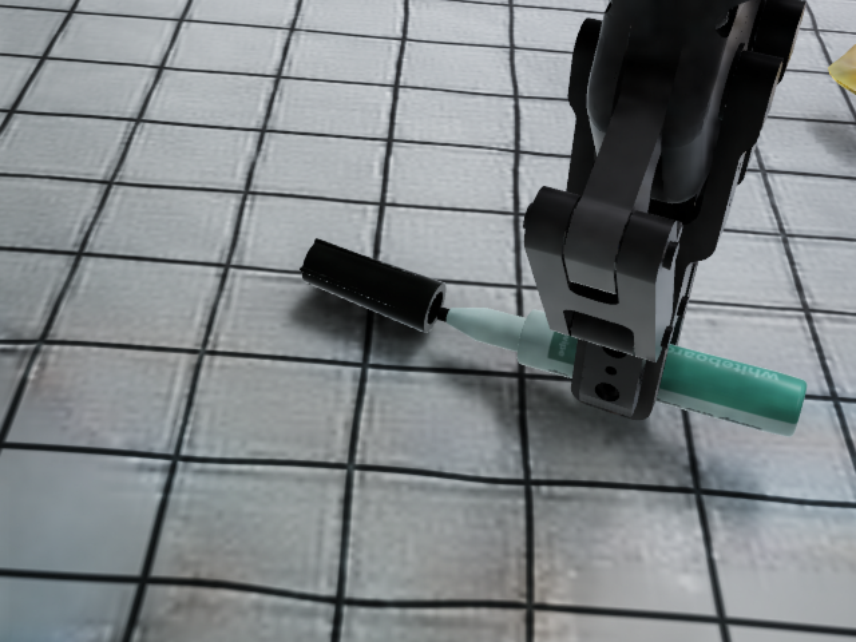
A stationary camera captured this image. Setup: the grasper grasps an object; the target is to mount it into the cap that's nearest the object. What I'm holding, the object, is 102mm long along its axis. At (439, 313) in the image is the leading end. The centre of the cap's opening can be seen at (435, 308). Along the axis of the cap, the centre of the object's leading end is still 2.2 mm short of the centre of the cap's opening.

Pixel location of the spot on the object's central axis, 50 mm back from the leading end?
(604, 357)
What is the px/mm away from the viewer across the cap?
0.9
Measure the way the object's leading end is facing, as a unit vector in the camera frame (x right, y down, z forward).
[-0.91, -0.25, 0.34]
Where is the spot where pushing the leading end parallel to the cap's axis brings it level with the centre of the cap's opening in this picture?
(432, 310)
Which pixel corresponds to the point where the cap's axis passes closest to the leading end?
(441, 310)
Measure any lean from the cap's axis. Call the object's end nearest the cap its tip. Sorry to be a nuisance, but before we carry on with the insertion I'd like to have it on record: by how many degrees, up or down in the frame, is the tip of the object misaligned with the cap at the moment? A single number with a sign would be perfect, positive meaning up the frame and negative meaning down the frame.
-6°
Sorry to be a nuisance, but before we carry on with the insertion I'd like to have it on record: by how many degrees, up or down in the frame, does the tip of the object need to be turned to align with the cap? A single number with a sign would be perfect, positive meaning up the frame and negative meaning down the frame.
+6°
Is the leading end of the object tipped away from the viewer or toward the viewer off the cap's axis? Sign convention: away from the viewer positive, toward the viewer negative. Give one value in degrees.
5
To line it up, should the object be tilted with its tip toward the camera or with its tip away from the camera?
Tilt it 5° with its tip toward the camera.
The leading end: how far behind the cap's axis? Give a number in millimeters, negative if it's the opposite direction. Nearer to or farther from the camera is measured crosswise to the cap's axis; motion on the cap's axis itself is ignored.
-1.4
